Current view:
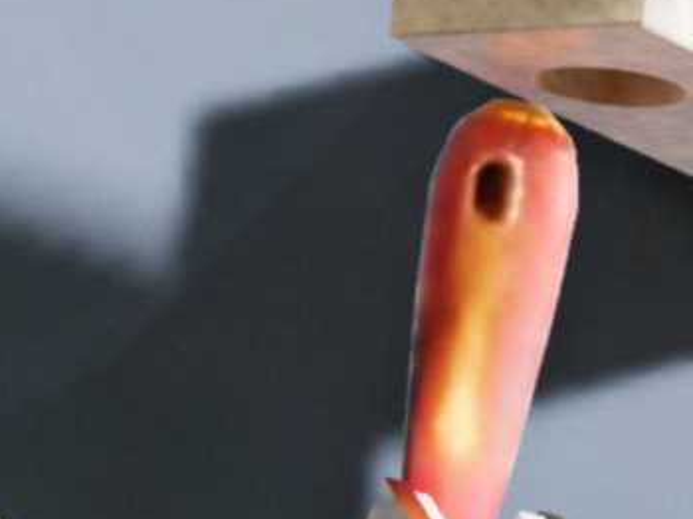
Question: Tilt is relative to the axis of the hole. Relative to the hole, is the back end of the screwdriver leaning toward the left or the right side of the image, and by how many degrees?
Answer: Toward the left side, 3 degrees
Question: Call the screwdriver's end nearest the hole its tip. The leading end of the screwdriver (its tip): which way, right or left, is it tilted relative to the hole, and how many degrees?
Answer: Right, 3°
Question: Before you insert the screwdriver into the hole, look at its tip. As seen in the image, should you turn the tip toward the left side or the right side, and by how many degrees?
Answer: The left side, 3 degrees
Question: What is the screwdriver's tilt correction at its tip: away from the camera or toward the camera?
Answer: The tip needs 5° away from the camera.
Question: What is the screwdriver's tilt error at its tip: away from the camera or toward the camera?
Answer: The tip is off by 5° toward the camera.
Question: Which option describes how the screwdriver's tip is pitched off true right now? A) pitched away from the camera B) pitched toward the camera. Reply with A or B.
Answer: B
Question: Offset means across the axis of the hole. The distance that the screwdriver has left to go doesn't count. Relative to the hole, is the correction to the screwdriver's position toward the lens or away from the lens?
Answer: Away from the lens
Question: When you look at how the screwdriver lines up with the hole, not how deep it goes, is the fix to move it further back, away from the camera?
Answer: Yes
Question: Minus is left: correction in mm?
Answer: 12.2 mm
